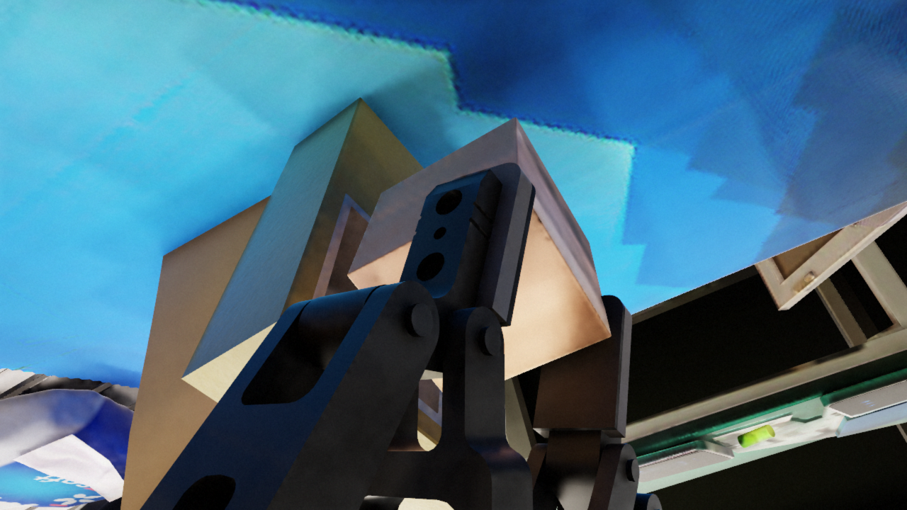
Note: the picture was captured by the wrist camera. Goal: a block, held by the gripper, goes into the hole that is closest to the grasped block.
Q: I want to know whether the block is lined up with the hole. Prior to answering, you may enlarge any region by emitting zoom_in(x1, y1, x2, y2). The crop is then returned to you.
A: zoom_in(190, 70, 620, 500)
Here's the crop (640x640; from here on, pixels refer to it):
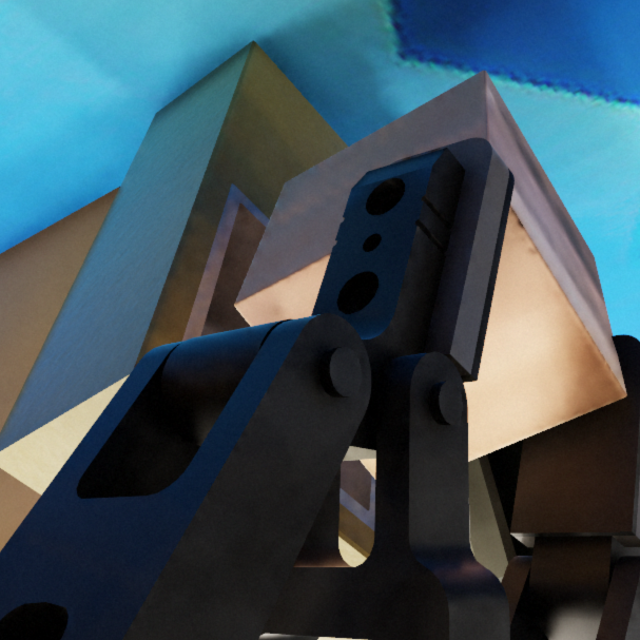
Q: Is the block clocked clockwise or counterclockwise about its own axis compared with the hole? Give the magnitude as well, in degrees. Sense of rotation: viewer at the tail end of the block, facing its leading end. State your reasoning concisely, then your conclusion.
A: Across its leading end, its midline runs from (261, 236) to (396, 413)
Matched to the hole, that would run from (258, 246) to (397, 402)
So it's rolled about 8° clockwise
Answer: clockwise, 8°
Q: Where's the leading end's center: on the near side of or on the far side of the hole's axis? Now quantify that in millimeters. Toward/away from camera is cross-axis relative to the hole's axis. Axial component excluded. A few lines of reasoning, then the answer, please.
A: Leading end at (332, 329), hole at (302, 350)
Gap along the axis ≈ 12.7 mm
Pushed straight in, it lands at (284, 356)
Its miss has a component of 17.9 px to the near side
Scale that way ≈ 2.51 px/mm
Offset = 17.9 / 2.51 = 7.1 mm
Answer: near side, 7.1 mm
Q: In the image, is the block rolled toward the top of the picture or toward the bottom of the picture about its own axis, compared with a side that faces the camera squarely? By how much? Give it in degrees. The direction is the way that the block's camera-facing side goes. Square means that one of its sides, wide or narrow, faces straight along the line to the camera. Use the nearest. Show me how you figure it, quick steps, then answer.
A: Across its leading end, its midline runs from (261, 236) to (396, 413)
Square to the camera, that would run from (279, 220) to (386, 439)
So it's rolled about 26° toward the bottom of the picture
Answer: down, 26°
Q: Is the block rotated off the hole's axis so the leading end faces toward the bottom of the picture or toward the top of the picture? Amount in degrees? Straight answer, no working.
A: up, 2°
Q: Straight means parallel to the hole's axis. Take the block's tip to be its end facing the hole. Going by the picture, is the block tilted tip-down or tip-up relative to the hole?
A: tip-up
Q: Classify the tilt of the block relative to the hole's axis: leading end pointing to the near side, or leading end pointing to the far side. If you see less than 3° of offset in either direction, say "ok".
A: near side
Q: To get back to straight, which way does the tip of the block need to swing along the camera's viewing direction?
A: Away from the camera
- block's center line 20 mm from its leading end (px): (417, 287)
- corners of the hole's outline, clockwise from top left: (240, 201), (380, 341), (369, 512), (192, 364)
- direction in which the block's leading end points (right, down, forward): [-0.84, 0.42, 0.33]
